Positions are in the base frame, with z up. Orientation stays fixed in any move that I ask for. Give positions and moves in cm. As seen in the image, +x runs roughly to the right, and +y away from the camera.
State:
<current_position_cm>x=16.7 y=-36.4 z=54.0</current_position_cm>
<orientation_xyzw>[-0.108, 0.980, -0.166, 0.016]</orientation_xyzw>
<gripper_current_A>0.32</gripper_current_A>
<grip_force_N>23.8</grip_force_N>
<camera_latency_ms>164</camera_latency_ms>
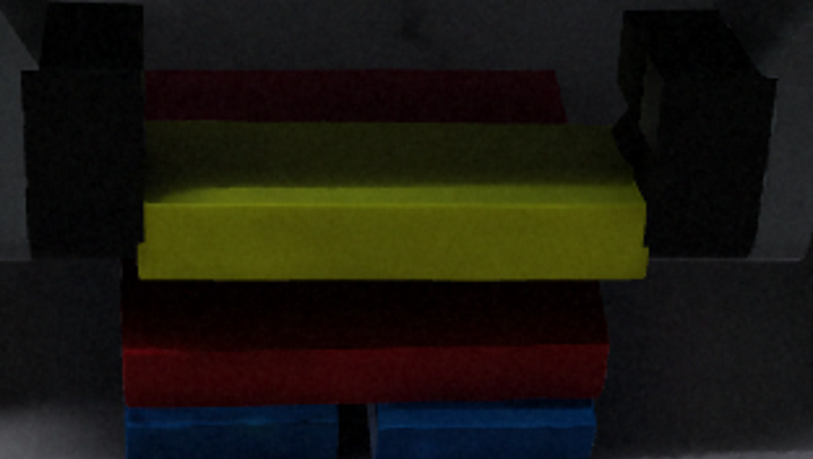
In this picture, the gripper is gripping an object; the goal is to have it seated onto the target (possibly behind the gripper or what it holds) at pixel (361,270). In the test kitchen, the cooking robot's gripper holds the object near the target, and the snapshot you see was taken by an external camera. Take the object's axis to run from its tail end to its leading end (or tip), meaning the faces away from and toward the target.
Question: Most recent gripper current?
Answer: 0.32 A
